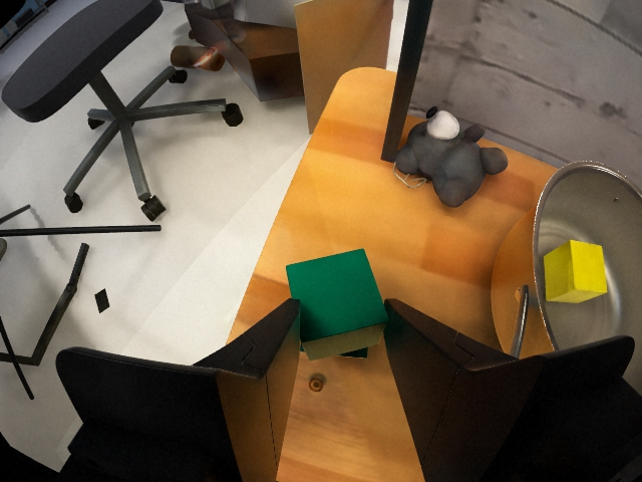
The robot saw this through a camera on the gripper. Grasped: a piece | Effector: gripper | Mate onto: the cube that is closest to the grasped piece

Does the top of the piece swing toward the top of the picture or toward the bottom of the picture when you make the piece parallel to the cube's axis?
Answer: Down
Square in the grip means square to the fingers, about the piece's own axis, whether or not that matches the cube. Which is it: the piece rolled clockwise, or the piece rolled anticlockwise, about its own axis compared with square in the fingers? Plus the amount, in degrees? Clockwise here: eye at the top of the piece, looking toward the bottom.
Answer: 13° anticlockwise
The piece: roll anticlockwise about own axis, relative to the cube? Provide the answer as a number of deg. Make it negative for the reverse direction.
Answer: 20
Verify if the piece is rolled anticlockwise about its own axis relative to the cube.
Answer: Yes
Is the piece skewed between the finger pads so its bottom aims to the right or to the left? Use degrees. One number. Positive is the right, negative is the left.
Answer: 5
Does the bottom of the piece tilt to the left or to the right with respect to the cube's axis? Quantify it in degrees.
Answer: 0°
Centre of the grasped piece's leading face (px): [335, 320]
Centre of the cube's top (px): [336, 322]
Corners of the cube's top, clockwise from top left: [307, 285], [373, 292], [367, 358], [299, 351]
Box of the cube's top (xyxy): [299, 285, 373, 358]
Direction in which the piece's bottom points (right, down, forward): [0.05, 0.56, 0.83]
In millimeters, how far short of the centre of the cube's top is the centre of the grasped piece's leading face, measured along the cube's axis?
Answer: Unclear when looking along the axis: about 0 to 14 mm. A side view would settle it.
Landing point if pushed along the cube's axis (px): [335, 322]
